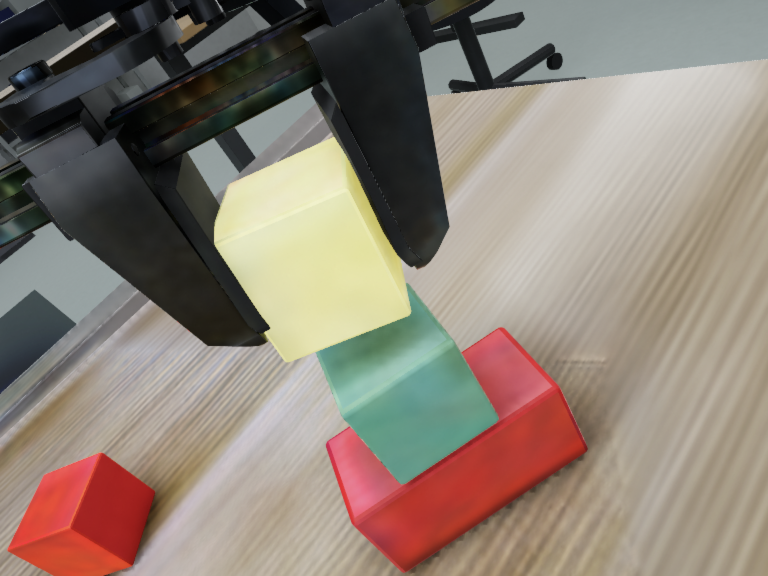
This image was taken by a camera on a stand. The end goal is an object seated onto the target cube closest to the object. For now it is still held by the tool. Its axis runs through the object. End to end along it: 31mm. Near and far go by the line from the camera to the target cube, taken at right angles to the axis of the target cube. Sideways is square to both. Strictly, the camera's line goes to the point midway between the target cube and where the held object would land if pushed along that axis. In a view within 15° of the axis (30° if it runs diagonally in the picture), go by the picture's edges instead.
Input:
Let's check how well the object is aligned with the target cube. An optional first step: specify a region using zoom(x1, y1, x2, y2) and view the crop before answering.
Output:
zoom(160, 140, 550, 530)
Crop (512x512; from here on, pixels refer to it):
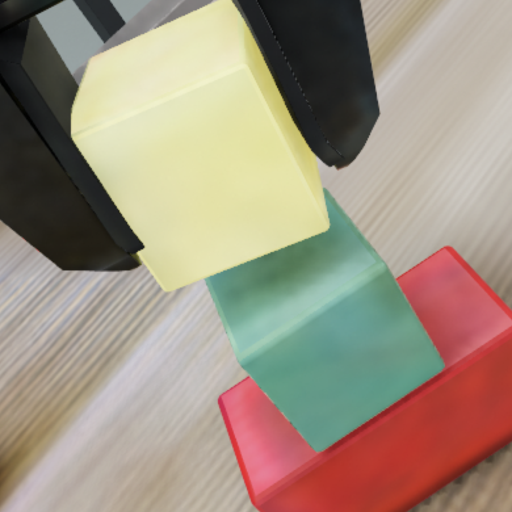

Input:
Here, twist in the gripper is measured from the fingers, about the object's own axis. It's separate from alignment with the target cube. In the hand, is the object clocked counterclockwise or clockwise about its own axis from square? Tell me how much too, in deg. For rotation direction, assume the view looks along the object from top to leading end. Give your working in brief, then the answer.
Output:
Across its leading end, its midline runs from (169, 240) to (321, 179)
Square in the fingers, that would run from (170, 249) to (319, 172)
So it's rolled about 10° clockwise
=> 10° clockwise

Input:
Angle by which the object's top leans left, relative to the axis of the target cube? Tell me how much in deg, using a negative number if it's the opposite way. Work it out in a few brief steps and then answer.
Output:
Leading end at (244, 210)
30 mm back along its center line: (159, 63)
If it were straight, that would be at (146, 73)
The difference has a component of 16.1 px right
At about 6.71 px/mm, that's 16.1 / 6.71 = 2.4 mm
Its top leans asin(2.4 / 30) = 5° that way, so its leading end points left
=> -5

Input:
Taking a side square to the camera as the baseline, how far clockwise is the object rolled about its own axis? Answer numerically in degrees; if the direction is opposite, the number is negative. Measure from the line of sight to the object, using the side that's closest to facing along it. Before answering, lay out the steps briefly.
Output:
Across its leading end, its midline runs from (169, 240) to (321, 179)
Square to the camera, that would run from (171, 253) to (316, 169)
So it's rolled about 15° clockwise
=> +15

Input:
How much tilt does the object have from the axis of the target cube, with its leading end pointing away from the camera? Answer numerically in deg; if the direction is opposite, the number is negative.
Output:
-1

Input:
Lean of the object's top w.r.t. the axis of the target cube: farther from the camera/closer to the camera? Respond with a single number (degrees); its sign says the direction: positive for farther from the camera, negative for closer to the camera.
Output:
+1

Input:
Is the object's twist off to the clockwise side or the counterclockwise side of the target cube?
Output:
clockwise

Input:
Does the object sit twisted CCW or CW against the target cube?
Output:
It sits twisted 15° CW.

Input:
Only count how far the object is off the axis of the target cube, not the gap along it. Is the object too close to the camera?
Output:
No.

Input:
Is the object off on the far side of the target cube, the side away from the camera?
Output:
Yes

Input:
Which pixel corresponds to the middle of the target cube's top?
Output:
(283, 264)

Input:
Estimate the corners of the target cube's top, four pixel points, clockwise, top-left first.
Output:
(196, 265), (322, 181), (387, 262), (236, 363)

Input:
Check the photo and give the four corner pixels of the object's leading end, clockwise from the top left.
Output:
(174, 194), (313, 137), (332, 230), (164, 295)

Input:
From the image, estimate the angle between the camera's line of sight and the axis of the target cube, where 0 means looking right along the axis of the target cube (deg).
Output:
52

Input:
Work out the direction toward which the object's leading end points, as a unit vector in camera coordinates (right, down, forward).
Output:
[0.39, 0.75, 0.54]

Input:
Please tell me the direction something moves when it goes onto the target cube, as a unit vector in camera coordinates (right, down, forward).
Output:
[0.45, 0.69, 0.56]

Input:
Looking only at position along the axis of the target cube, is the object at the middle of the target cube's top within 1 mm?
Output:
No

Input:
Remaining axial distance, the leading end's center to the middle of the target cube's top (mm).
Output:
11.7 mm

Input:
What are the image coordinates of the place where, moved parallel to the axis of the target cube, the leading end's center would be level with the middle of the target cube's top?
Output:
(276, 255)

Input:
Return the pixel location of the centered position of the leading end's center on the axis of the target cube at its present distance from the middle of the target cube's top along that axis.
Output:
(251, 219)

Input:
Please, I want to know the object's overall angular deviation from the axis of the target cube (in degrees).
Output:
5
